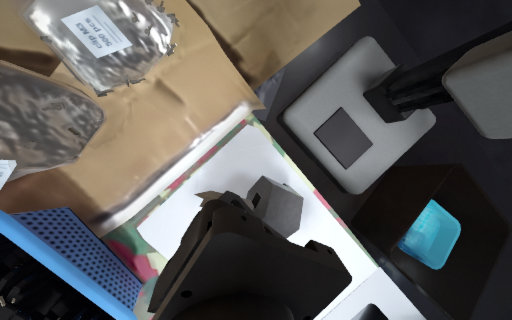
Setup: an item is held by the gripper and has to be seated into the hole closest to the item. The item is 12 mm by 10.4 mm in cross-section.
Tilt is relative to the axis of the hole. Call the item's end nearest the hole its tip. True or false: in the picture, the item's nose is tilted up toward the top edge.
True
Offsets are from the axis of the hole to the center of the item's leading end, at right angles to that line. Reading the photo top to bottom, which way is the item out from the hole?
Toward the bottom
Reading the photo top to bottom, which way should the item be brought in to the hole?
Toward the top
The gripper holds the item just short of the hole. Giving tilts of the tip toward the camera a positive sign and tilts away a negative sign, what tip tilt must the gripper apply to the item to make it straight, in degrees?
+13.3°
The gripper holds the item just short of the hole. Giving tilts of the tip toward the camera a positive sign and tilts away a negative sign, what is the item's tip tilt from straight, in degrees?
-13.3°
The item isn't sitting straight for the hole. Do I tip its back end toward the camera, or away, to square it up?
Away
